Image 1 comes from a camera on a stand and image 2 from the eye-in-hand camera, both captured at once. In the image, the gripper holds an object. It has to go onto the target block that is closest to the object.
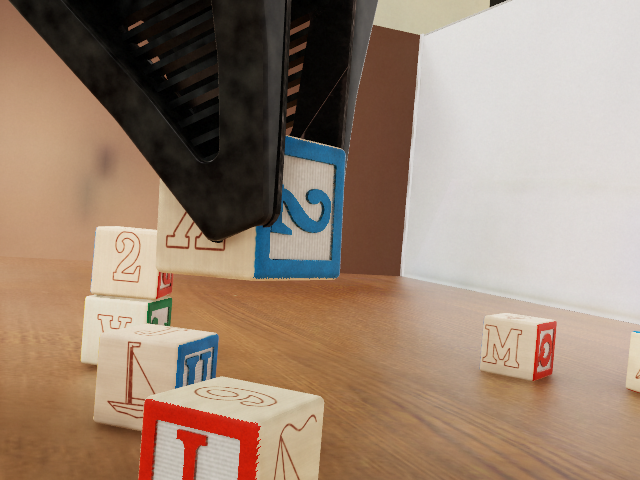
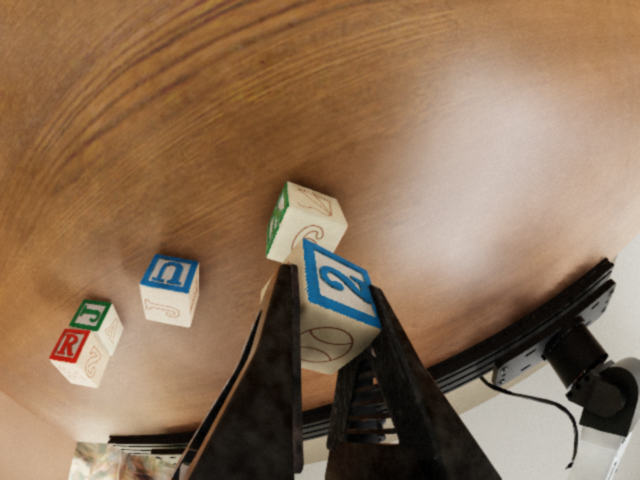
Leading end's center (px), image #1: (248, 276)
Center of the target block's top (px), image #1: (238, 395)
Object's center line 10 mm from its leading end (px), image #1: (251, 231)
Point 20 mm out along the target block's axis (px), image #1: (245, 307)
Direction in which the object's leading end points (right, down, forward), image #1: [-0.05, 1.00, -0.01]
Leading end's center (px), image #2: (313, 280)
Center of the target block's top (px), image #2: (306, 242)
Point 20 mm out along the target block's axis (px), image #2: (311, 269)
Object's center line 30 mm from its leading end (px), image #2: (321, 345)
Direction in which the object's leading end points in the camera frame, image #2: [-0.10, -0.56, 0.82]
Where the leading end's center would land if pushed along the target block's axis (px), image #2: (306, 242)
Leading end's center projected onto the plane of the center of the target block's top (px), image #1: (239, 396)
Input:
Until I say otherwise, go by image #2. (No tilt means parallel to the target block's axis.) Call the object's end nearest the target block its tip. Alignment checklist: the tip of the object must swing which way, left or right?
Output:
left
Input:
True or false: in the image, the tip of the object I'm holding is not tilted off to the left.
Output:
True
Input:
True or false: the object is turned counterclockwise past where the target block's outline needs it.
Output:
False
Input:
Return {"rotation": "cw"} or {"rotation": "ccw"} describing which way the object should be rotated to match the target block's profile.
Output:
{"rotation": "ccw"}
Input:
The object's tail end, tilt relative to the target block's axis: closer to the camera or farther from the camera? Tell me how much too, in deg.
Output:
Farther, 2 degrees
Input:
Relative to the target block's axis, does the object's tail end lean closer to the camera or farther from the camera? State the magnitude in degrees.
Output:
Farther, 2 degrees
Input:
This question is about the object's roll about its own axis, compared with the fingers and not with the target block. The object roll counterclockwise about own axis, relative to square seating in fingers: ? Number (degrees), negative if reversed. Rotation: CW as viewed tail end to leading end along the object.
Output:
-12
